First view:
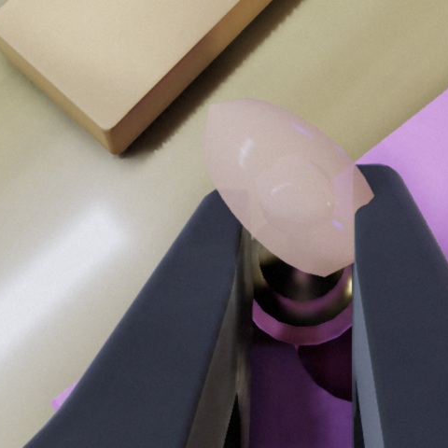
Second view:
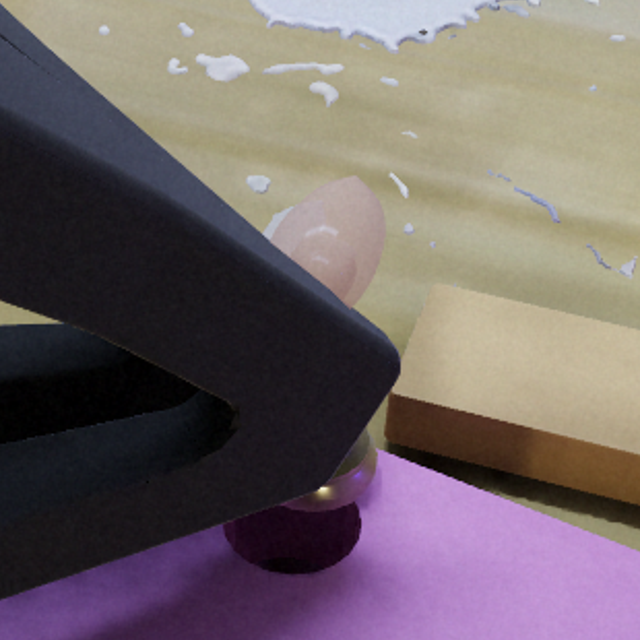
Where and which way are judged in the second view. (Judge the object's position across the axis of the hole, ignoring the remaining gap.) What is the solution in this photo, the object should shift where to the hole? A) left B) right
A
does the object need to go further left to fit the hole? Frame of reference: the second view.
yes
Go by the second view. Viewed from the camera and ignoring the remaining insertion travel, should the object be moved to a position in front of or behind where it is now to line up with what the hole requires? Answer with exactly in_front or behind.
in_front
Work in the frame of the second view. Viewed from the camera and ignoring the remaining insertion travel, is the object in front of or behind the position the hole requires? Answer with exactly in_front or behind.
behind
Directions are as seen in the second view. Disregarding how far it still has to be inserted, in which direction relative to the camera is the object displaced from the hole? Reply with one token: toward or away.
away
